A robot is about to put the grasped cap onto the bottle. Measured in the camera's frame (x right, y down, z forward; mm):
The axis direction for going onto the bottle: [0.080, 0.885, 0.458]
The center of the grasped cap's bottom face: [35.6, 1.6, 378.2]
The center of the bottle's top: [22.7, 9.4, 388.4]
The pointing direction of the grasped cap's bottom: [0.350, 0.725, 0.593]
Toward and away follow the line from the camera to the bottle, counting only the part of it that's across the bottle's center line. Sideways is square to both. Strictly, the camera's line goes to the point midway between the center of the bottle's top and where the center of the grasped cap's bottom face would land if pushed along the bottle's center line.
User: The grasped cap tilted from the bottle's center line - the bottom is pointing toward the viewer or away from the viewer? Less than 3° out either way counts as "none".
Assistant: Away
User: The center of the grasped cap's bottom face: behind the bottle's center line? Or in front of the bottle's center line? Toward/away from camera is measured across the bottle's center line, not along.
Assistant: In front
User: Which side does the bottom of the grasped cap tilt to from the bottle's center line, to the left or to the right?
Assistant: Right
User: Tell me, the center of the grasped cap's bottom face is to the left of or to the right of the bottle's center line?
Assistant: Right
